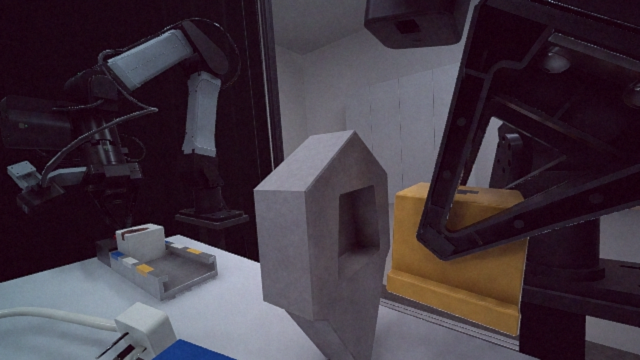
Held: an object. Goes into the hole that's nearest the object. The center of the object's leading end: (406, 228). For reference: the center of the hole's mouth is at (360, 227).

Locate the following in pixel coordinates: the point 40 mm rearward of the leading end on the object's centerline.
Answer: (501, 246)
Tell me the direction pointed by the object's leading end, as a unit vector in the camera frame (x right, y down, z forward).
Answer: [-0.81, -0.08, 0.57]
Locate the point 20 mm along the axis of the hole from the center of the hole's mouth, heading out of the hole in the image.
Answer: (395, 231)
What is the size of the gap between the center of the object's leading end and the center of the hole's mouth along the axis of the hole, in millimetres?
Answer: 25.7 mm
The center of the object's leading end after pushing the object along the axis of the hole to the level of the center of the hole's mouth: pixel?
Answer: (360, 223)
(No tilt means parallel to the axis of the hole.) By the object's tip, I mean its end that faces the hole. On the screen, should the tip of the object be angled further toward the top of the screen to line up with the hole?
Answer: No
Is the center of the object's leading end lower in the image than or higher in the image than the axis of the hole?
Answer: higher
